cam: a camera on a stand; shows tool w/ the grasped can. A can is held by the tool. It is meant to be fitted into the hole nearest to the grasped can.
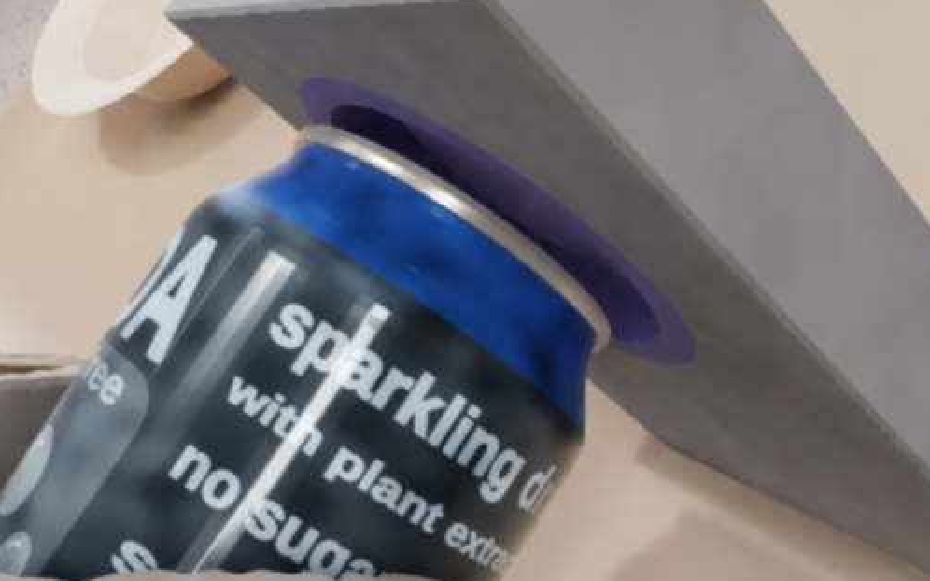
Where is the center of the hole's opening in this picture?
(491, 230)
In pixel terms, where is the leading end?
(455, 235)
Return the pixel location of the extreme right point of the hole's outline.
(652, 343)
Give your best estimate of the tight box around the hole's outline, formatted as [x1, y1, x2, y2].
[330, 105, 660, 344]
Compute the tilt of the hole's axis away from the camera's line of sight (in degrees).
78
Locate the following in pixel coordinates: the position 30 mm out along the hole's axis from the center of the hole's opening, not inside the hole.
(378, 393)
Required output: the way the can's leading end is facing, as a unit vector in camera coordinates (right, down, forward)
[0.55, -0.83, 0.13]
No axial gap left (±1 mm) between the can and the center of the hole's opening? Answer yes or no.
No
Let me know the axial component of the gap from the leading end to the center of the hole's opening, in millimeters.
4.4
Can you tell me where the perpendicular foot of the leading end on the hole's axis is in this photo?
(475, 254)
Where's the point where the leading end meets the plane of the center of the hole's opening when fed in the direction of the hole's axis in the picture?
(472, 211)
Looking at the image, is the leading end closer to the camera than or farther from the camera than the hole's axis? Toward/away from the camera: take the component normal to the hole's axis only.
Closer
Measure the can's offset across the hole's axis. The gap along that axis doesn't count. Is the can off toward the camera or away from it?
toward
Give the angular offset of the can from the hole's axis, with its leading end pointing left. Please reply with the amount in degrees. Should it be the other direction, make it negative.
1
